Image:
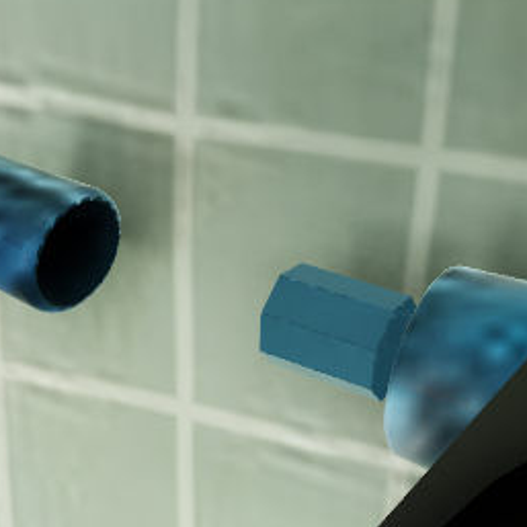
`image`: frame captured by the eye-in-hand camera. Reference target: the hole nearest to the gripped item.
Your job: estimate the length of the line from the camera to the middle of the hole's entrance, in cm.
12.6 cm
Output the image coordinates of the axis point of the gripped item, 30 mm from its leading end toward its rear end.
(488, 380)
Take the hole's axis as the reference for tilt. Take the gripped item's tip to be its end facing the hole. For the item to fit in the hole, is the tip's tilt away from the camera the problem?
Yes
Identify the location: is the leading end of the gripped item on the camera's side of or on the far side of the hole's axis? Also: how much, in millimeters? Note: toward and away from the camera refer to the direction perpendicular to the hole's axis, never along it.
Far side, 2.8 mm
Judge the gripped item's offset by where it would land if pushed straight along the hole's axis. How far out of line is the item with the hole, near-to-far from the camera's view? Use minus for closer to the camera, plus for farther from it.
+2.8 mm
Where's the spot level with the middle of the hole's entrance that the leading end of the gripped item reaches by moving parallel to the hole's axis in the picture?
(101, 234)
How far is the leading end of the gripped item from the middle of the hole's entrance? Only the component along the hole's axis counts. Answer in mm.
30.8 mm
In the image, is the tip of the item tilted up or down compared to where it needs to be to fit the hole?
down
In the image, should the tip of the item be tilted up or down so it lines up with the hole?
up
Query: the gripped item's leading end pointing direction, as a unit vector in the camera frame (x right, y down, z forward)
[-0.92, -0.29, 0.27]
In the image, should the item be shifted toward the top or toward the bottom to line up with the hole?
Toward the bottom
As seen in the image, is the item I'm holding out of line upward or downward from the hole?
upward
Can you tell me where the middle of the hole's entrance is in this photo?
(79, 253)
